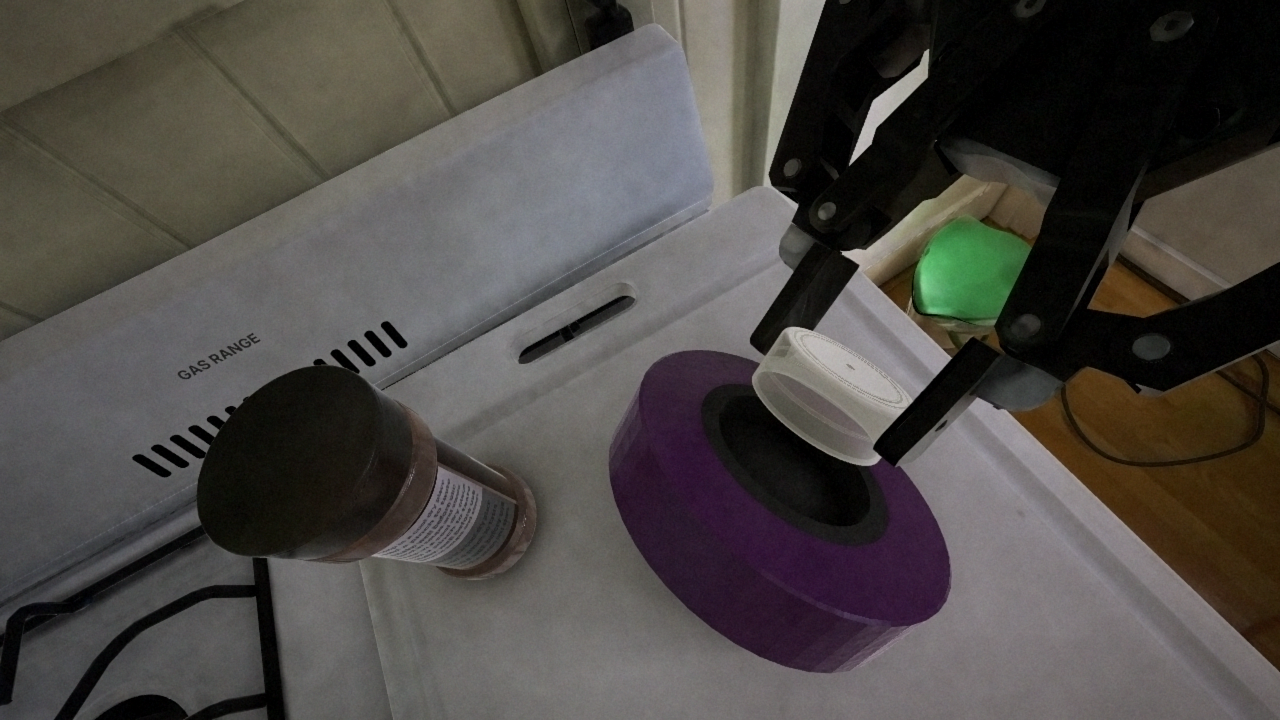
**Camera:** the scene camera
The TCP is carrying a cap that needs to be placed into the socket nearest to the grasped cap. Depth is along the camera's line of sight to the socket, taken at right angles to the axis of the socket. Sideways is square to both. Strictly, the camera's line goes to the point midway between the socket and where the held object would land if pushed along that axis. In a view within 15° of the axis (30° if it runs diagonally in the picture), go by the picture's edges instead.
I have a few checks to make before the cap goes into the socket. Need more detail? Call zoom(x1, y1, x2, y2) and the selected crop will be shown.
zoom(640, 280, 960, 600)
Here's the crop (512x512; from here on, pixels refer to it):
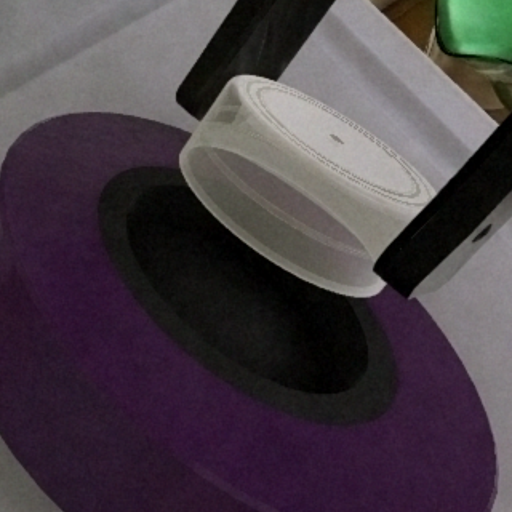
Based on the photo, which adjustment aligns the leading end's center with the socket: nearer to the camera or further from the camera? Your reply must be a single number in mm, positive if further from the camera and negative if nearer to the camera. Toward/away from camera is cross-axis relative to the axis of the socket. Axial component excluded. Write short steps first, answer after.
Leading end at [278, 213], socket at [246, 276]
Gap along the axis ≈ 5.5 mm
Pushed straight in, it lands at [262, 233]
Its miss has a component of 44.1 px further from the camera
Scale that way ≈ 2.46 px/mm
Offset = 44.1 / 2.46 = 17.9 mm
Answer: -17.9
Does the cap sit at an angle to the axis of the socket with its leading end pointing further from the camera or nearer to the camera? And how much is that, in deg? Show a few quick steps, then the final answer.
If it were straight, the cap would be seen about 66° from end-on
It's seen about 70° from end-on
Its rear end leans 70 - 66 = 4° further from the camera, so its leading end points nearer to the camera
Answer: Nearer, 4 degrees
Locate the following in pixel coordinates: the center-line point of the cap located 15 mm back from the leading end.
[326, 152]
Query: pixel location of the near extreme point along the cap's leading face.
[250, 247]
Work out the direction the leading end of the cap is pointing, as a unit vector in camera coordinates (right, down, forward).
[-0.43, 0.80, 0.43]
